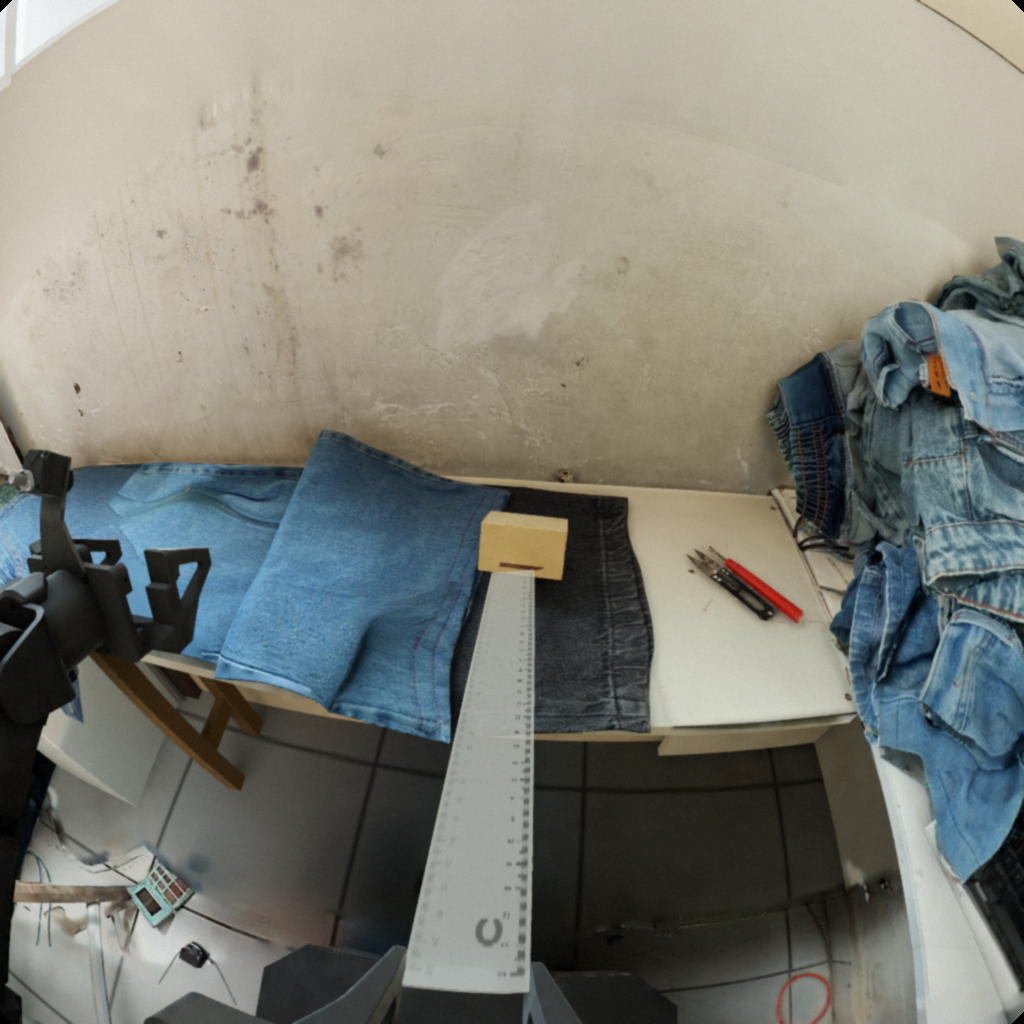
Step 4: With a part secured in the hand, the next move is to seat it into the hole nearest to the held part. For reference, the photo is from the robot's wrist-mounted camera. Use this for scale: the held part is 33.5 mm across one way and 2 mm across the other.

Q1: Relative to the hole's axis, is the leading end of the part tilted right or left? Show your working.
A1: Leading end at x=513, y=572
50 mm back along its center line: x=510, y=598
If it were straight, that would be at x=504, y=594
The difference has a component of 6.2 px right
At about 1.45 px/mm, that's 6.2 / 1.45 = 4.3 mm
Its tail end leans asin(4.3 / 50) = 5° that way, so its leading end points left
Answer: left
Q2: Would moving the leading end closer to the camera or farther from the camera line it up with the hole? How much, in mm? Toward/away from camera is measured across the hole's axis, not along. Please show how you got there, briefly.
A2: Leading end at x=513, y=572, hole at x=521, y=566
Gap along the axis ≈ 4.0 mm
Pushed straight in, it lands at x=513, y=570
Its miss has a component of 6.1 px farther from the camera
Scale that way ≈ 1.2 px/mm
Offset = 6.1 / 1.2 = 5.1 mm
Answer: 5.1 mm closer
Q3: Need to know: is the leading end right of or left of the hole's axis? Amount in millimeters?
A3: 4.7 mm left
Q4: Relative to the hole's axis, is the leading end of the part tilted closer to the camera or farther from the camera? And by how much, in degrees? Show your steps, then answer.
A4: Leading end at x=513, y=572
50 mm back along its center line: x=510, y=598
If it were straight, that would be at x=504, y=594
The difference has a component of 1.9 px farther from the camera
At about 1.34 px/mm, that's 1.9 / 1.34 = 1.4 mm
Its tail end leans asin(1.4 / 50) = 2° that way, so its leading end points closer to the camera
Answer: 2° closer
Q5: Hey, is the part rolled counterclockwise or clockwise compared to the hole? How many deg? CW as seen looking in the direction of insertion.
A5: 10° counterclockwise
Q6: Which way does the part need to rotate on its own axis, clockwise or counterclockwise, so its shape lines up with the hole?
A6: clockwise
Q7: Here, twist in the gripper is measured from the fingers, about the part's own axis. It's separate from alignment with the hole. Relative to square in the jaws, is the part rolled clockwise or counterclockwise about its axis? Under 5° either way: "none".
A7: counterclockwise
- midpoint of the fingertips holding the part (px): x=466, y=969
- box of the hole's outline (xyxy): [499, 562, 543, 570]
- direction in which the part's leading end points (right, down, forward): [0.04, -0.24, 0.97]
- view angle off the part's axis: 21°
